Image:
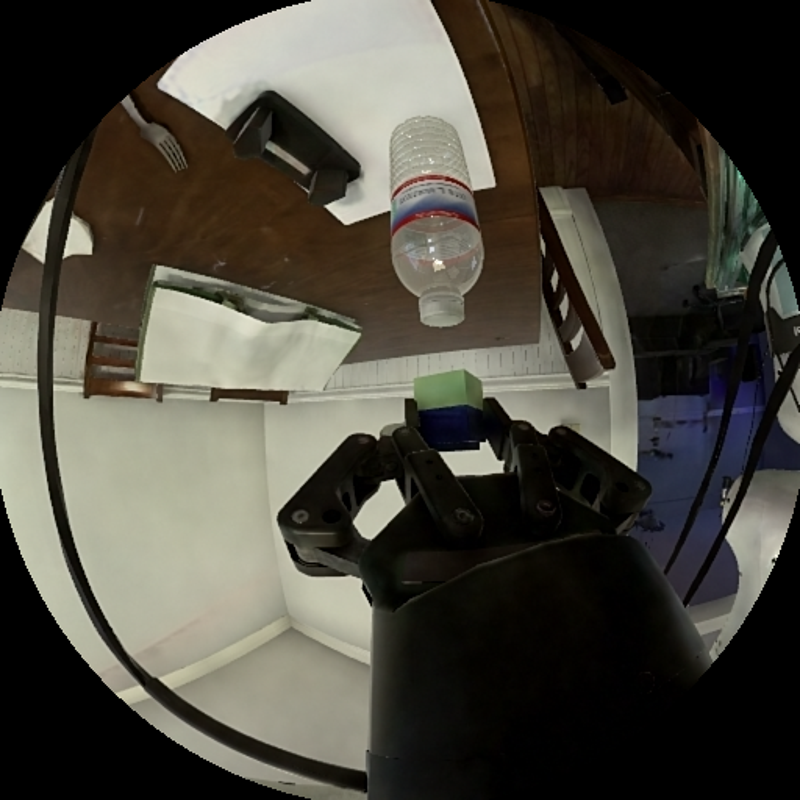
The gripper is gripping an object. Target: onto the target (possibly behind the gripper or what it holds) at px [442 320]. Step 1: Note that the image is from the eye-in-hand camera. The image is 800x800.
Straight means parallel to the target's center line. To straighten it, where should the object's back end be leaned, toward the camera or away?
It should be leaned away from the camera.
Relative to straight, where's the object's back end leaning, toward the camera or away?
It's leaning toward the camera.
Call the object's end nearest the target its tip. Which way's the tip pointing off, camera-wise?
Away from the camera.
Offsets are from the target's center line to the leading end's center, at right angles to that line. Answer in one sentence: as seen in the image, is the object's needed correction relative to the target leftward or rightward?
Its needed correction is leftward.
